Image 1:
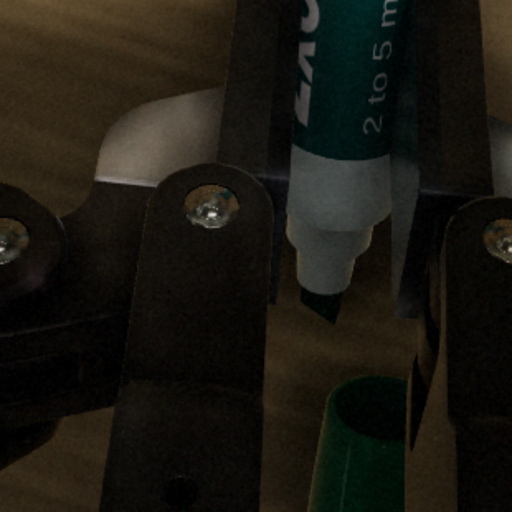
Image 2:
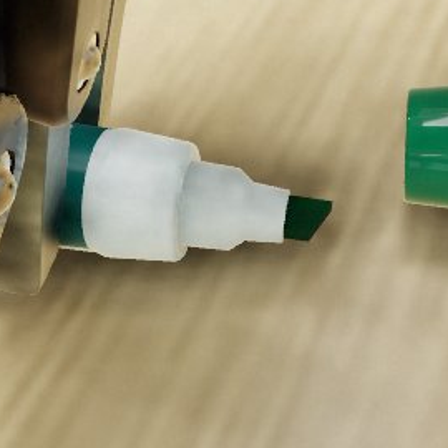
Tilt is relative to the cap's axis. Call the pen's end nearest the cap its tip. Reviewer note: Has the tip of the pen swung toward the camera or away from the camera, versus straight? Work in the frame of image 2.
The tip has swung 6° away from the camera.
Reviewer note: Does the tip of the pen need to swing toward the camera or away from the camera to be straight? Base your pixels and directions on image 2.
The tip needs to swing 6° toward the camera.
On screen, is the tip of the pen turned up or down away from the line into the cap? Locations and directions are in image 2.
down
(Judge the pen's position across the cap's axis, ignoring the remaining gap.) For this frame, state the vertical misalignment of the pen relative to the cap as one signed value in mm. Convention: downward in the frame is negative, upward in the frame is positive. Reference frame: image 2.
-10.0 mm
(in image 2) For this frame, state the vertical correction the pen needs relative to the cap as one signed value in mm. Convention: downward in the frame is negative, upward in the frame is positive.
+10.0 mm
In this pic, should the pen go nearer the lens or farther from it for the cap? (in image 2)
Farther
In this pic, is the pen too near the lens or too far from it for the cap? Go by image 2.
Too near
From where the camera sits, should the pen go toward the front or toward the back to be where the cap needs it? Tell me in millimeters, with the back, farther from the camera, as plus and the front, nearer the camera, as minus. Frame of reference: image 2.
+1.4 mm
